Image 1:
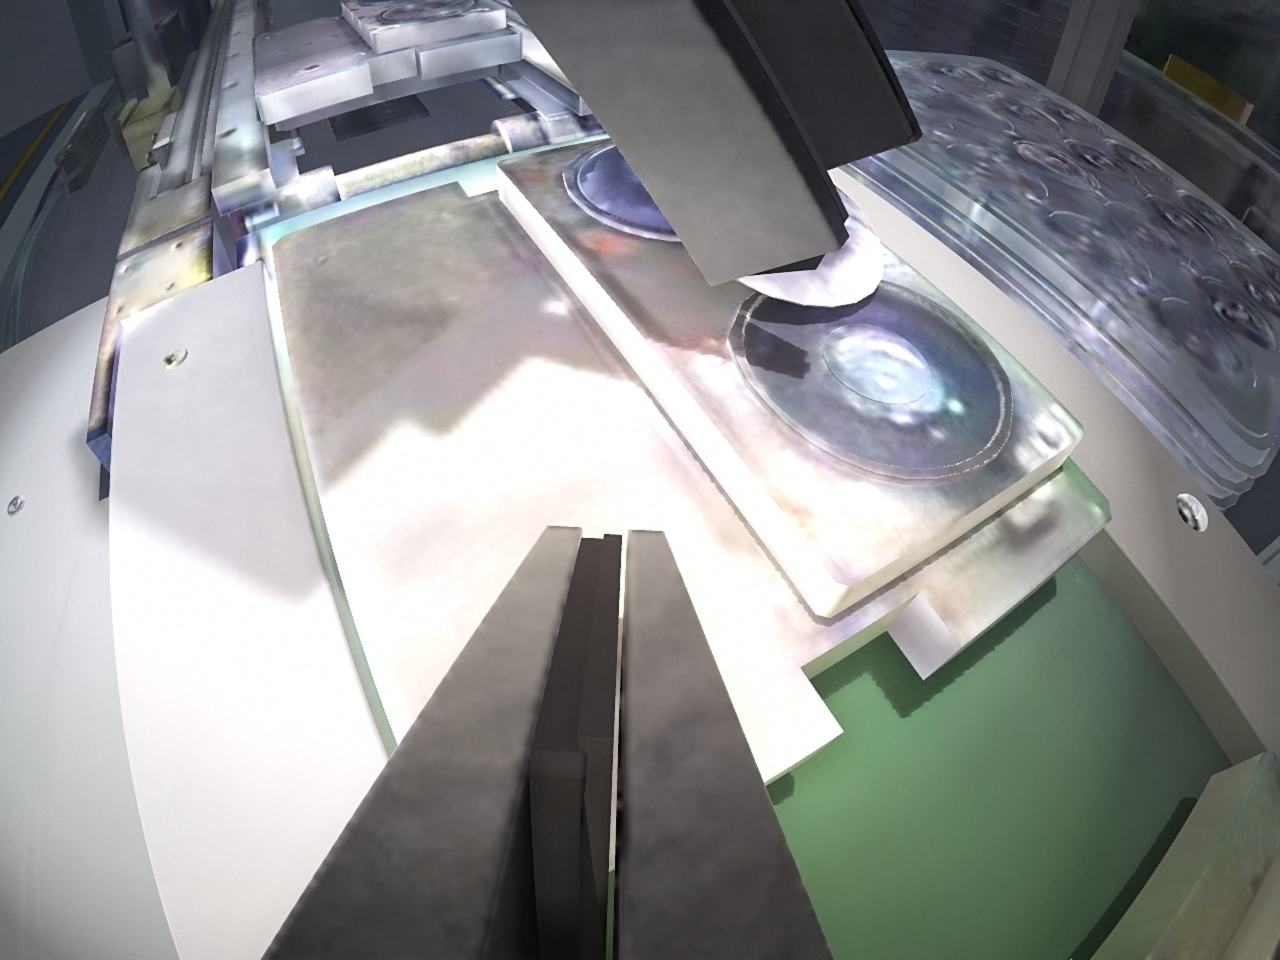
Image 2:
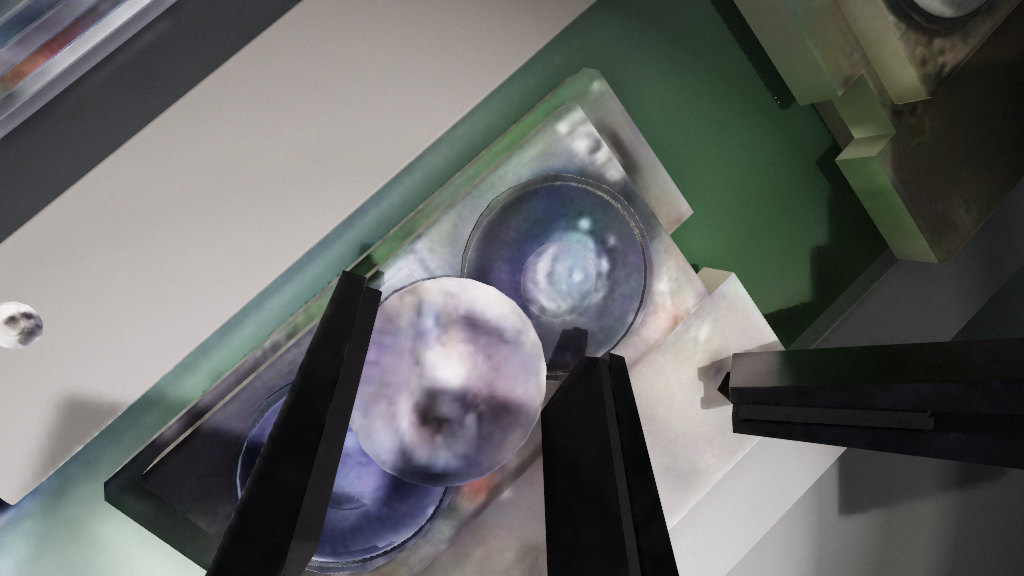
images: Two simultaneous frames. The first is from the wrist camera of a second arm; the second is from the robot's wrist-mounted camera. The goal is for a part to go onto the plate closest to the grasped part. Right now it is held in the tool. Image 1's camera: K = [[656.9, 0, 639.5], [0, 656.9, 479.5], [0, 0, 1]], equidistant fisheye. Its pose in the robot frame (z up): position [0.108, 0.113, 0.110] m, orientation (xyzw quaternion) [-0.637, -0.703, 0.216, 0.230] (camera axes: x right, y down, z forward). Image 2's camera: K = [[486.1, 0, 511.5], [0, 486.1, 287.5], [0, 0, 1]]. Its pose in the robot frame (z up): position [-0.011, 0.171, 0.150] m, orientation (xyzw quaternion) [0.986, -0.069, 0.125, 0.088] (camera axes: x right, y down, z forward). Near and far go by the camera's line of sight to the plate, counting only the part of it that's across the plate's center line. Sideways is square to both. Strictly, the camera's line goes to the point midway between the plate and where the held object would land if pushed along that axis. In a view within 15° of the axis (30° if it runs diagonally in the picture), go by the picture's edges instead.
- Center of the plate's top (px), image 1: (759, 256)
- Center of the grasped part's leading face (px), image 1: (778, 217)
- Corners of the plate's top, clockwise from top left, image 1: (492, 158), (714, 119), (1092, 428), (844, 590)
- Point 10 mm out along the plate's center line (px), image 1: (767, 211)
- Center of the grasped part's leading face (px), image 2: (452, 380)
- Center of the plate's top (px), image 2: (460, 377)
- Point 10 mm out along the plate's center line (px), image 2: (468, 392)
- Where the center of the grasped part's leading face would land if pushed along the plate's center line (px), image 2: (447, 368)
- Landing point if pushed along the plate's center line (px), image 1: (771, 250)

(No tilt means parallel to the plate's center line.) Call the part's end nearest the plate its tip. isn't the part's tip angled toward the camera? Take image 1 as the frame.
no

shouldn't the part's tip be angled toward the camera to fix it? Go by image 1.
yes

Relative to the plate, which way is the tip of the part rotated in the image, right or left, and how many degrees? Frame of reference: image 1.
Left, 13.0 degrees

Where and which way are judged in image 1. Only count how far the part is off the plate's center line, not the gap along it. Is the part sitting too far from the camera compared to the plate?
Yes

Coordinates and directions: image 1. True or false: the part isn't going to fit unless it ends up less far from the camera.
True

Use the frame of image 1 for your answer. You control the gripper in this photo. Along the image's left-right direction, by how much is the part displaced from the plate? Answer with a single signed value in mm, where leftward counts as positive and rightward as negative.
-2.1 mm

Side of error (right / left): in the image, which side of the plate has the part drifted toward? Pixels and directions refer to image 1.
Right

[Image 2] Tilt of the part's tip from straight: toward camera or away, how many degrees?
Away, 9.2°
